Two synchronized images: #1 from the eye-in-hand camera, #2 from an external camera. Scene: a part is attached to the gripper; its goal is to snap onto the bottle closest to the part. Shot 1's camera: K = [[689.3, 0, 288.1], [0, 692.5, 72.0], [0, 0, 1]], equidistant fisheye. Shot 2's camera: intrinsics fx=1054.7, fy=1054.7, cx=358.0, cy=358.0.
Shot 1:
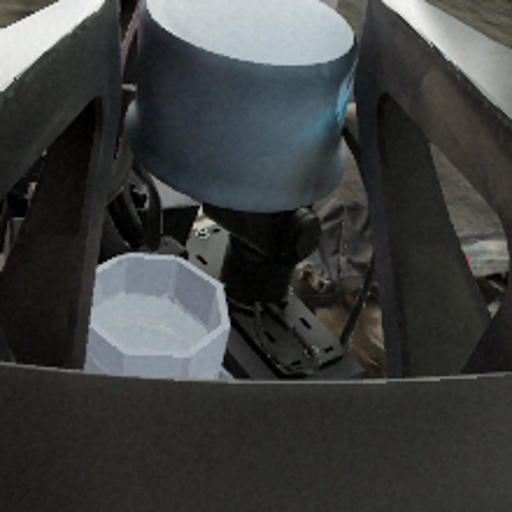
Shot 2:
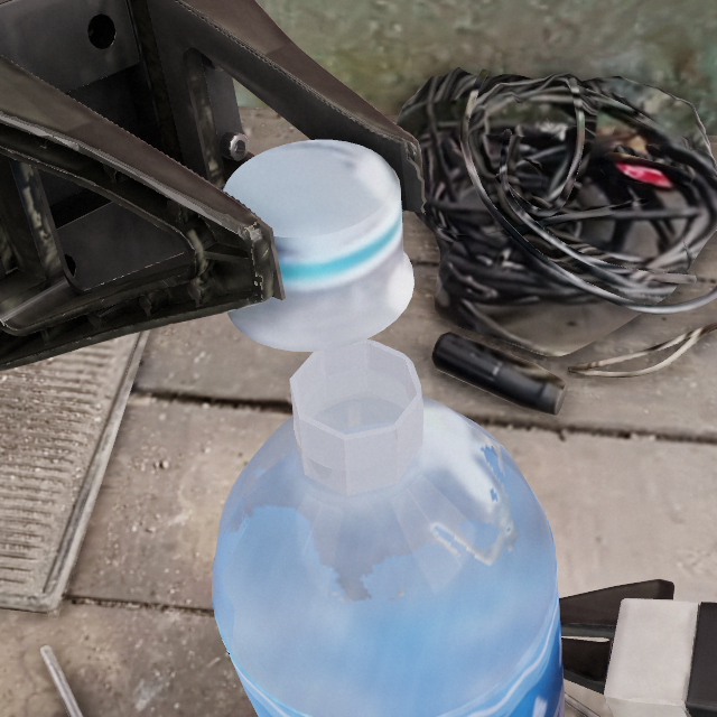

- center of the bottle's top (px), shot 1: (155, 300)
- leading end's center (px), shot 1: (235, 140)
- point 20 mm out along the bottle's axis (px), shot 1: (169, 211)
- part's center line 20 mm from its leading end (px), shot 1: (258, 21)
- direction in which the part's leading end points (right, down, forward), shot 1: [-0.19, 0.87, 0.46]
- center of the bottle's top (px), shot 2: (355, 386)
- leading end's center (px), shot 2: (319, 288)
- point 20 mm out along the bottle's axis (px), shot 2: (353, 321)
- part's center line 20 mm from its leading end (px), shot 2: (307, 197)
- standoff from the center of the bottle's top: 35.2 mm
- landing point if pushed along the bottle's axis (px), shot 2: (327, 409)
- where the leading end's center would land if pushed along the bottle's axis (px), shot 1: (201, 309)

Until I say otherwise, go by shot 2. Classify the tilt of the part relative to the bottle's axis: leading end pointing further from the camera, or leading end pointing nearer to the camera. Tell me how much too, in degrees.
nearer, 5°

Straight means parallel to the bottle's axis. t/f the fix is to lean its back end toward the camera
true

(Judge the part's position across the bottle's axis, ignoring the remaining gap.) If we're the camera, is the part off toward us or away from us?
toward us

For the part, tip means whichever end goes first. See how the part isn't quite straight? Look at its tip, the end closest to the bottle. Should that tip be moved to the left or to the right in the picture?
Left
